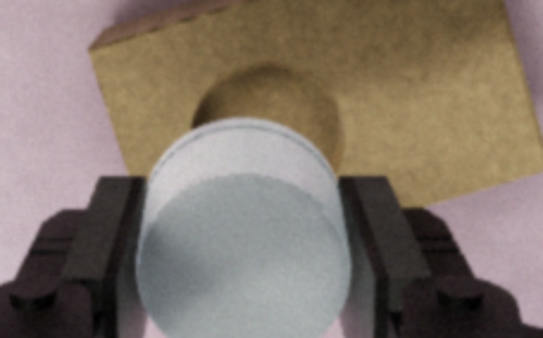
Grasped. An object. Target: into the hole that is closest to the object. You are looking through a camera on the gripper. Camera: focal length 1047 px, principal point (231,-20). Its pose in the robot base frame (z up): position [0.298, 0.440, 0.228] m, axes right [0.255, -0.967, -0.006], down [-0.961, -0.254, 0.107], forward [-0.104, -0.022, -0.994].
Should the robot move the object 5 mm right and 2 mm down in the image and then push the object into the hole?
Not yet. Tilt the object's tail end 8 deg up in the image, pivoting on its leading end. Then make that move, and push it straight in.
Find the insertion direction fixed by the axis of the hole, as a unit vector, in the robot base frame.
[0.00, 0.00, -1.00]
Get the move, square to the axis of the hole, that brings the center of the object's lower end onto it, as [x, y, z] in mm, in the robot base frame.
[-0.2, -5.4, 0.0]
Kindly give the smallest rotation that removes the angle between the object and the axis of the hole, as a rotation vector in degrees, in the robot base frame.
[-2, 8, 0]
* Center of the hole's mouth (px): (267,138)
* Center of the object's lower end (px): (242,209)
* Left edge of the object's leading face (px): (144,209)
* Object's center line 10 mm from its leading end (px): (243,241)
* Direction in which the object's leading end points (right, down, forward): [0.01, -0.24, 0.97]
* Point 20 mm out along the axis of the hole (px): (271,167)
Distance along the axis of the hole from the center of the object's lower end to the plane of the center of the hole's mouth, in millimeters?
Can't tell exactly when looking along the axis: roughly 35 to 57 mm. A side view would settle it.
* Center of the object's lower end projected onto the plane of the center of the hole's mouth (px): (241,131)
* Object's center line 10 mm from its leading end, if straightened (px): (243,232)
